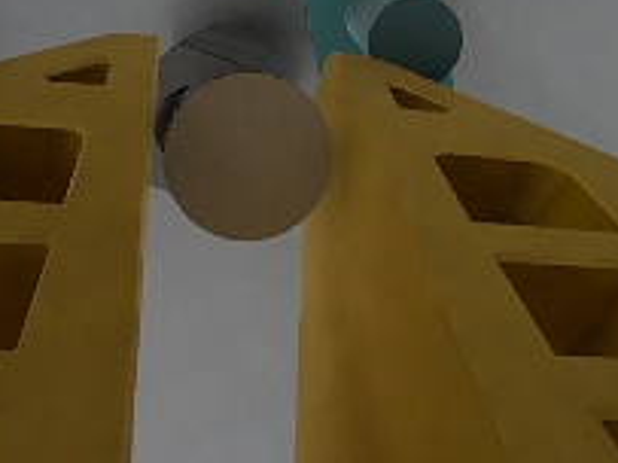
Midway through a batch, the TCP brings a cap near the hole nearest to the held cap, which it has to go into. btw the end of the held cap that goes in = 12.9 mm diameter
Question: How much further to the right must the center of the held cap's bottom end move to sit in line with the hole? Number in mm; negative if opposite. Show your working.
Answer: Leading end at [214, 118], hole at [196, 128]
Gap along the axis ≈ 2.0 mm
Pushed straight in, it lands at [216, 116]
Its miss has a component of 19.9 px to the right
Scale that way ≈ 6.35 px/mm
Offset = 19.9 / 6.35 = 3.1 mm
Answer: -3.1
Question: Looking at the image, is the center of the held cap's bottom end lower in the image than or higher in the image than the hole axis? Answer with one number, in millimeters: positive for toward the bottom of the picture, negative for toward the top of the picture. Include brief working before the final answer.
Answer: Leading end at [214, 118], hole at [196, 128]
Gap along the axis ≈ 2.0 mm
Pushed straight in, it lands at [216, 116]
Its miss has a component of 12.7 px toward the top of the picture
Scale that way ≈ 6.24 px/mm
Offset = 12.7 / 6.24 = 2.0 mm
Answer: -2.0
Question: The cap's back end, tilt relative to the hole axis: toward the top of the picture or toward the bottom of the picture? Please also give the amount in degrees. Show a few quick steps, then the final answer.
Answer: Leading end at [214, 118]
30 mm back along its center line: [233, 139]
If it were straight, that would be at [178, 180]
The difference has a component of 39.1 px toward the top of the picture
At about 8.9 px/mm, that's 39.1 / 8.9 = 4.4 mm
Its back end leans asin(4.4 / 30) = 8° that way, so its leading end points toward the bottom of the picture
Answer: 8 degrees up
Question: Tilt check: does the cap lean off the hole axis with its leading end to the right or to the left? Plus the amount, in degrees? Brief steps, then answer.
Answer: Leading end at [214, 118]
30 mm back along its center line: [233, 139]
If it were straight, that would be at [178, 180]
The difference has a component of 54.3 px to the right
At about 9.19 px/mm, that's 54.3 / 9.19 = 5.9 mm
Its back end leans asin(5.9 / 30) = 11° that way, so its leading end points to the left
Answer: 11 degrees left
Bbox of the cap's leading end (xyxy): [173, 77, 255, 159]
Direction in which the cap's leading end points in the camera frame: [-0.14, -0.09, 0.99]
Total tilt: 14 degrees
